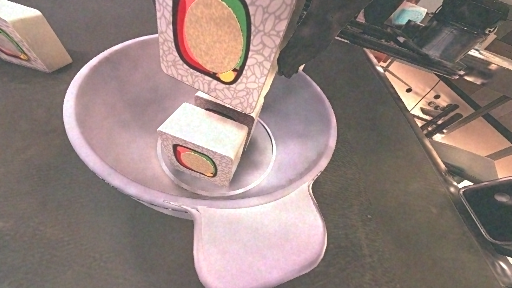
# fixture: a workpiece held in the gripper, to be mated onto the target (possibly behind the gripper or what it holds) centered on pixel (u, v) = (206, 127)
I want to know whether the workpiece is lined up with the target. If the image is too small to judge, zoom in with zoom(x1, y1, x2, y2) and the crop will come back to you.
zoom(30, 0, 310, 280)
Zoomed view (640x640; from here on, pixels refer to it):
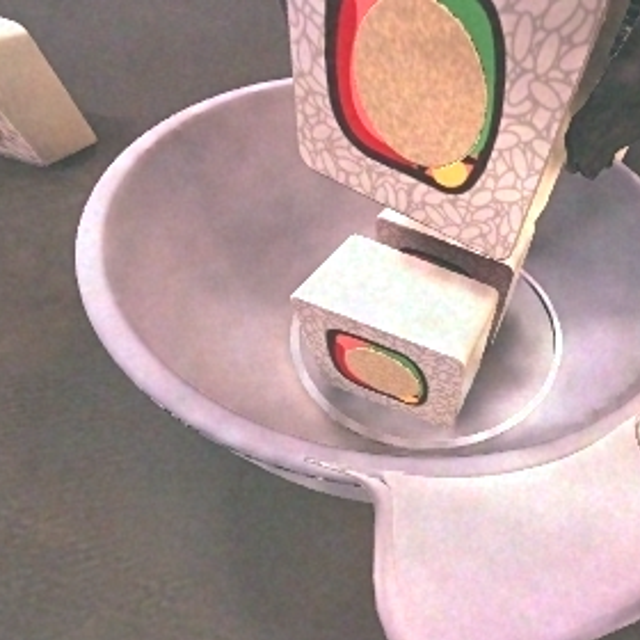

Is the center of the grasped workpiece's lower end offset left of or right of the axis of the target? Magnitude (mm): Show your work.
Bottom at (440, 242), target at (404, 291)
Gap along the axis ≈ 2.1 mm
Pushed straight on, it lands at (440, 249)
Its miss has a component of 34.3 px right
Scale that way ≈ 4.61 px/mm
Offset = 34.3 / 4.61 = 7.4 mm
Final answer: right, 7.4 mm

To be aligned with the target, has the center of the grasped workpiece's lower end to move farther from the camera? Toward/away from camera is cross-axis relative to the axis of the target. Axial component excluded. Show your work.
Bottom at (440, 242), target at (404, 291)
Gap along the axis ≈ 2.1 mm
Pushed straight on, it lands at (440, 249)
Its miss has a component of 44.0 px farther from the camera
Scale that way ≈ 3.16 px/mm
Offset = 44.0 / 3.16 = 13.9 mm
Final answer: no

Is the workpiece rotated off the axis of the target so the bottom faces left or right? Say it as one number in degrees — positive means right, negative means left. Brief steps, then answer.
Bottom at (440, 242)
30 mm back along its center line: (470, 103)
If it were straight, that would be at (451, 105)
The difference has a component of 20.2 px right
At about 5.91 px/mm, that's 20.2 / 5.91 = 3.4 mm
Its top leans asin(3.4 / 30) = 7° that way, so its bottom points left
Final answer: -7

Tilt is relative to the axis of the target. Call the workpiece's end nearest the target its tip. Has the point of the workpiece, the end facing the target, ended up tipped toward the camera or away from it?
Toward the camera

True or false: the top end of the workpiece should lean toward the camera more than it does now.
True

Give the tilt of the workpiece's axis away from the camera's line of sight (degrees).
56 degrees

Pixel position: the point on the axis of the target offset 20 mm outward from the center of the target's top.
(402, 210)
